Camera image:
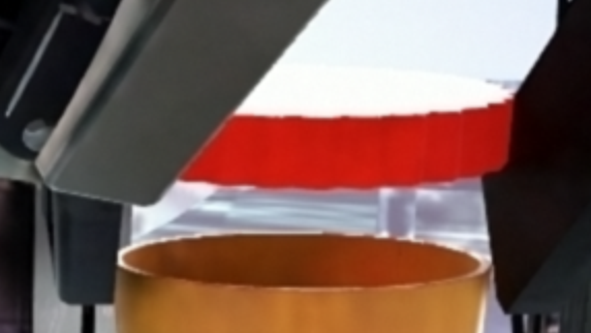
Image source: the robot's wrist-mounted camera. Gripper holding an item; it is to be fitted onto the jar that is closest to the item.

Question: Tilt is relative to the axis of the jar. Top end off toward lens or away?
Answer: toward

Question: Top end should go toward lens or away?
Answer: away

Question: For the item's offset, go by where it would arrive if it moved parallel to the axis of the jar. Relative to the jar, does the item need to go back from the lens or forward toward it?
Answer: Forward toward the lens, 3.6 mm.

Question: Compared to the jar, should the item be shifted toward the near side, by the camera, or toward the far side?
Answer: Toward the near side, 3.6 mm.

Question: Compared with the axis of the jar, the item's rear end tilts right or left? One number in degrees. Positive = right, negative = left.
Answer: 0.6

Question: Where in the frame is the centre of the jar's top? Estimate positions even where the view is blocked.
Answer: (297, 256)

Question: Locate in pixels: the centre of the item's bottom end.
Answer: (295, 151)

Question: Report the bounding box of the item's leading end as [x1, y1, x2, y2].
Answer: [88, 121, 511, 191]

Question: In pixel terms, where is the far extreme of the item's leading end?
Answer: (297, 121)

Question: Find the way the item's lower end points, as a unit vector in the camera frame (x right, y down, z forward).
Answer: [0.01, 0.95, 0.31]

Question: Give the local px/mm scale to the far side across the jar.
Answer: 1.3

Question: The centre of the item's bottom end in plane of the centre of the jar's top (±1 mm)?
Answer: no

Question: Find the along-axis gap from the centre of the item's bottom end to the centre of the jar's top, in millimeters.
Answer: 12.2 mm

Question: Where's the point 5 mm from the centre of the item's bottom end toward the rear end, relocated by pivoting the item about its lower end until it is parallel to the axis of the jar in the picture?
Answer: (296, 109)

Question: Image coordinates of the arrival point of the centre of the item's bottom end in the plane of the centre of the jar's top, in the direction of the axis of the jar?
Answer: (291, 251)
